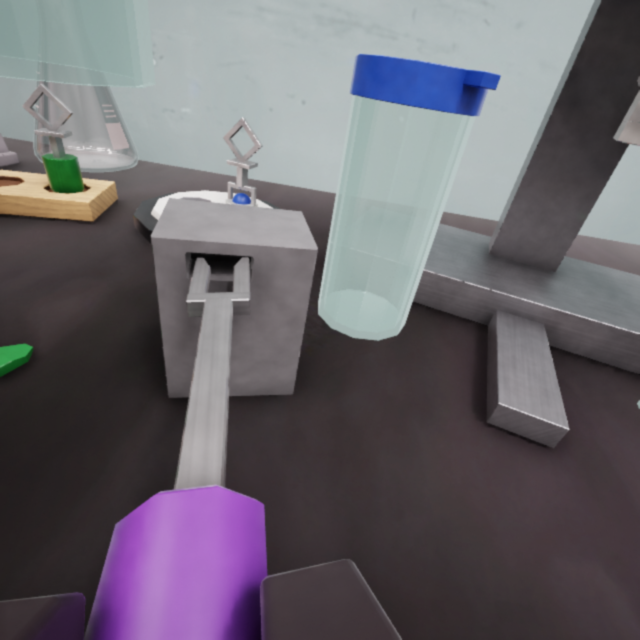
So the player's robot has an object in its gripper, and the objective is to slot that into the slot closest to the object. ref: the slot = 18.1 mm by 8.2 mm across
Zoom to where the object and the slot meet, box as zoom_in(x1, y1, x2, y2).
zoom_in(140, 170, 350, 380)
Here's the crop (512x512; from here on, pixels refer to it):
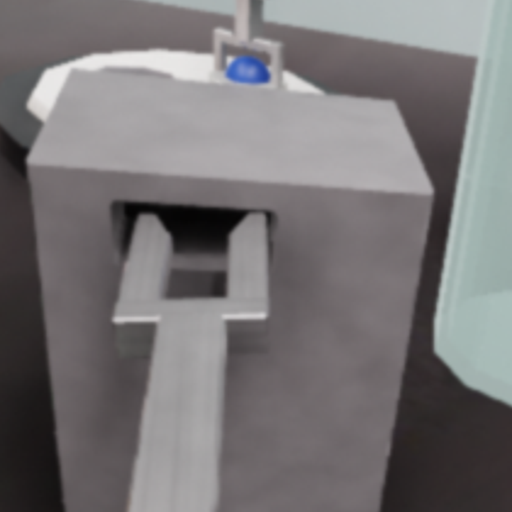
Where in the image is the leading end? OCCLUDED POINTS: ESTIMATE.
(203, 228)
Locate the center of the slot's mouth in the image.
(195, 238)
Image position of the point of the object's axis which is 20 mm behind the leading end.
(194, 324)
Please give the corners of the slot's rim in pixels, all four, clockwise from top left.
(110, 200), (277, 211), (273, 274), (113, 265)
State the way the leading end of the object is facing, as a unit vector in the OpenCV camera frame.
[-0.17, -0.58, 0.80]
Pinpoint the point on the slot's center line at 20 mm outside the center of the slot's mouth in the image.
(188, 334)
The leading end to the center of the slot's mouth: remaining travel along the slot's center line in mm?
0.7 mm
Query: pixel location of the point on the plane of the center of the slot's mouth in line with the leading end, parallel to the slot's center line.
(203, 226)
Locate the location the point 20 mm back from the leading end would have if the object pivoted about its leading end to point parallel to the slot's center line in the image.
(197, 323)
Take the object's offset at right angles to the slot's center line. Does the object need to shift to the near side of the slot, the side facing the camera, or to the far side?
far
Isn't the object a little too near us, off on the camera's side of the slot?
Yes
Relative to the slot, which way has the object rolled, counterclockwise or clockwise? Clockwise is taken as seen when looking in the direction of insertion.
counterclockwise
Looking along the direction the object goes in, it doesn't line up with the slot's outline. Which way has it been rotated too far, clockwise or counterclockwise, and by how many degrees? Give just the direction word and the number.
counterclockwise 5.3
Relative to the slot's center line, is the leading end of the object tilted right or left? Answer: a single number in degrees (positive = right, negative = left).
+1.0
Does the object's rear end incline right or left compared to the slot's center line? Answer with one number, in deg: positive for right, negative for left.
-1.0
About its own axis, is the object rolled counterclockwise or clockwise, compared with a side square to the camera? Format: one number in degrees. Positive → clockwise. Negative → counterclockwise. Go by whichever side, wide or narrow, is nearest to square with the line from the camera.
-9.6
